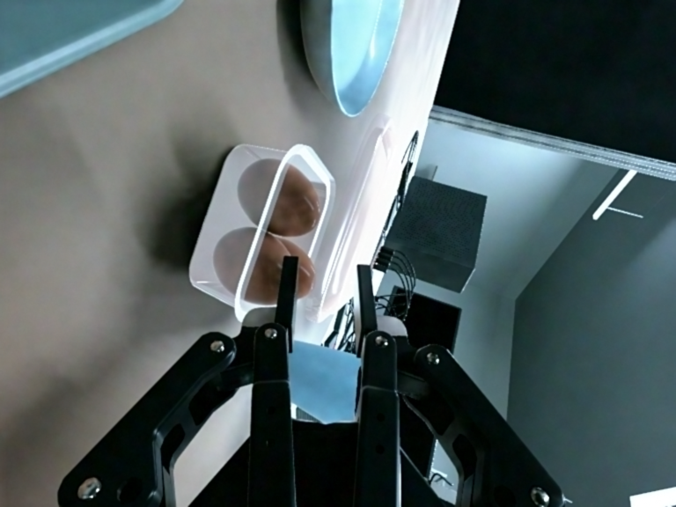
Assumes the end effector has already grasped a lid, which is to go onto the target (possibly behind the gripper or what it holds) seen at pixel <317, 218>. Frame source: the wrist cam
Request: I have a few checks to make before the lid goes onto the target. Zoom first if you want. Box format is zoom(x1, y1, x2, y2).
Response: zoom(120, 80, 490, 450)
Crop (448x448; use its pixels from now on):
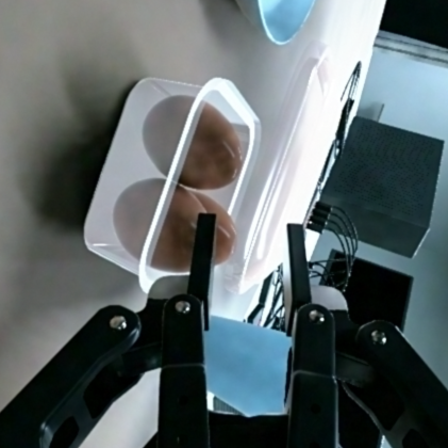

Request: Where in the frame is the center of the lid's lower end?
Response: (283, 173)

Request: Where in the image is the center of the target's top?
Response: (239, 167)

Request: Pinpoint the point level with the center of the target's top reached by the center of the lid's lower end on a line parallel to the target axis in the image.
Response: (240, 160)

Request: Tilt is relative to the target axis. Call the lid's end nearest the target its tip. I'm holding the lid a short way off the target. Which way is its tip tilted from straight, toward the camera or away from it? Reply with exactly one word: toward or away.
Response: toward

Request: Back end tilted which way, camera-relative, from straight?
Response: Away from the camera.

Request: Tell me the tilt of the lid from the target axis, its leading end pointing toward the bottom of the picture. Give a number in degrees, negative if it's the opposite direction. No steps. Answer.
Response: -2

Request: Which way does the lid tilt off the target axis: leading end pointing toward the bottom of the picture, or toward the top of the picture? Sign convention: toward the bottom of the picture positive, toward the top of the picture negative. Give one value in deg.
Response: -2
